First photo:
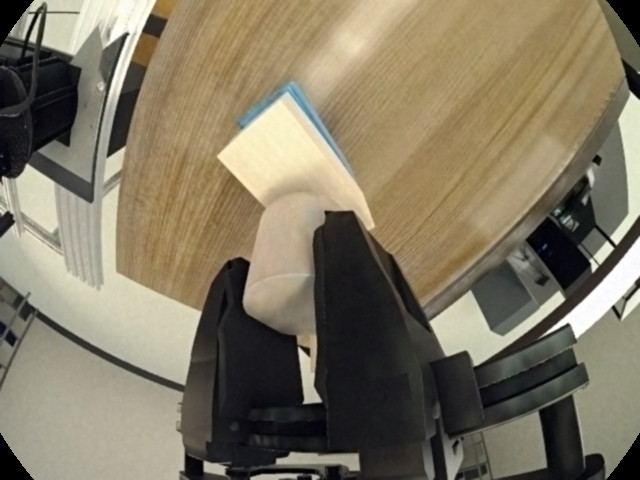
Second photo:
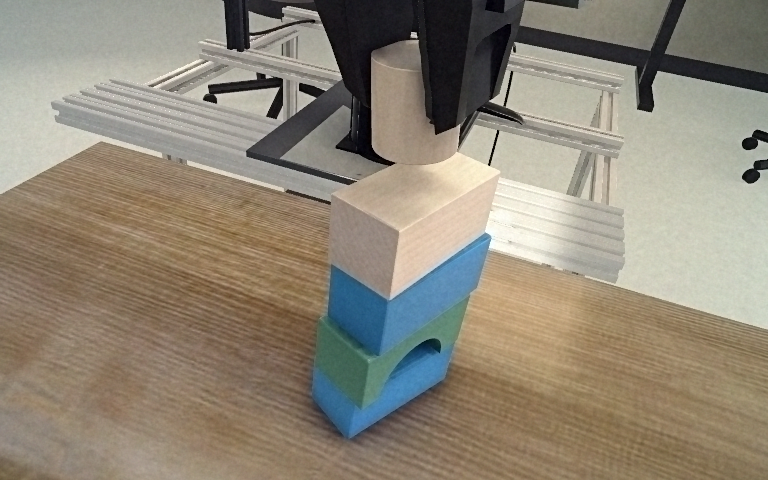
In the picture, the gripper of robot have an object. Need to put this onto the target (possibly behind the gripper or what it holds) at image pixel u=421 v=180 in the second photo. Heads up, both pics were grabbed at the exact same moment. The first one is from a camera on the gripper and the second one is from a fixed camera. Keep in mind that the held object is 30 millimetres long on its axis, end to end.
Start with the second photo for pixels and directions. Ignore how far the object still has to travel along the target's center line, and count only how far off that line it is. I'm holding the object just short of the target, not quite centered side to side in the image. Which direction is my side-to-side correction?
Rightward.
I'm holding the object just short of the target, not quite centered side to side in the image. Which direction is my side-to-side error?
Leftward.
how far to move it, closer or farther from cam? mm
farther, 3 mm
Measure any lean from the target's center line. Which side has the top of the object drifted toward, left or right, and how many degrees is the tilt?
Left, 5°
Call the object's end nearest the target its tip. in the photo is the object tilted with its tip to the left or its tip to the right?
right
